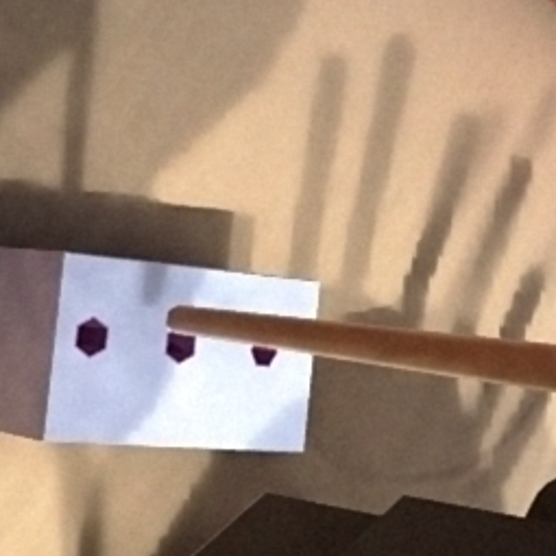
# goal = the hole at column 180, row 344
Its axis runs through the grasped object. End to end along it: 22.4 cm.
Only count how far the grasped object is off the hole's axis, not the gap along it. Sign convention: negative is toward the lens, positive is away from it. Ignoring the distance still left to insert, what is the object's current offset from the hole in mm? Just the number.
-8.0
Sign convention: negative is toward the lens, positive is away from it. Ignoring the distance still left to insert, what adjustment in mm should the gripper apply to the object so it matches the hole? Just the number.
8.0
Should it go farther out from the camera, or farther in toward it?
Farther out from the camera, 8.0 mm.
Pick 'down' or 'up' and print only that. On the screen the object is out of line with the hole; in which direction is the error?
up
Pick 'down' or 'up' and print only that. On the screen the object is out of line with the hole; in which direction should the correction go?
down
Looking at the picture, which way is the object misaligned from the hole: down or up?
Up
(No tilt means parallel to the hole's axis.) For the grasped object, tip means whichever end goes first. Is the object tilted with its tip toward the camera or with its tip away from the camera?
It's tilted 3° with its tip away from the camera.
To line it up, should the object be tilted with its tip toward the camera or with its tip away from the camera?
Tilt it 3° with its tip toward the camera.
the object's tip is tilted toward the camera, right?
no
